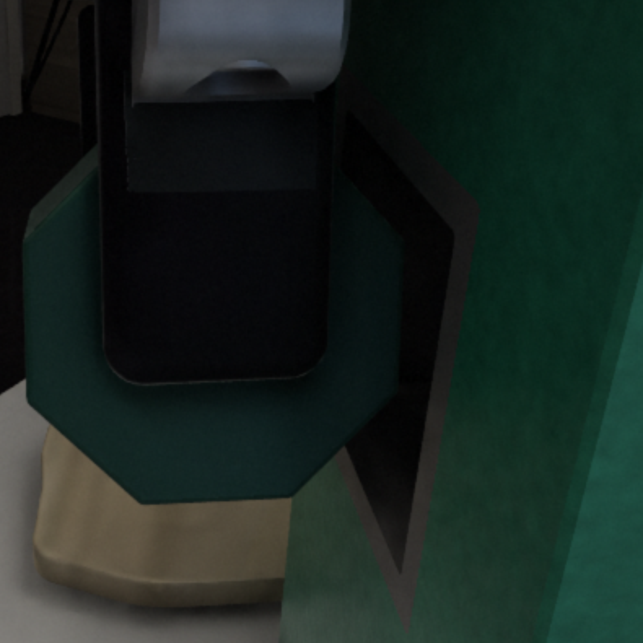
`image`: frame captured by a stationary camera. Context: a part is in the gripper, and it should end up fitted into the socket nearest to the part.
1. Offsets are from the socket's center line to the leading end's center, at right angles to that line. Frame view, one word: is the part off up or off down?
up

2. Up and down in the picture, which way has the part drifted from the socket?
Up

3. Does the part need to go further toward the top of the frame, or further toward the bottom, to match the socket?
Further toward the bottom

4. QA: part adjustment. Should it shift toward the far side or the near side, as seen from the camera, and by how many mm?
Near side, 4.9 mm

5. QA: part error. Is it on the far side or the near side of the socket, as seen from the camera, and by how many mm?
Far side, 4.9 mm
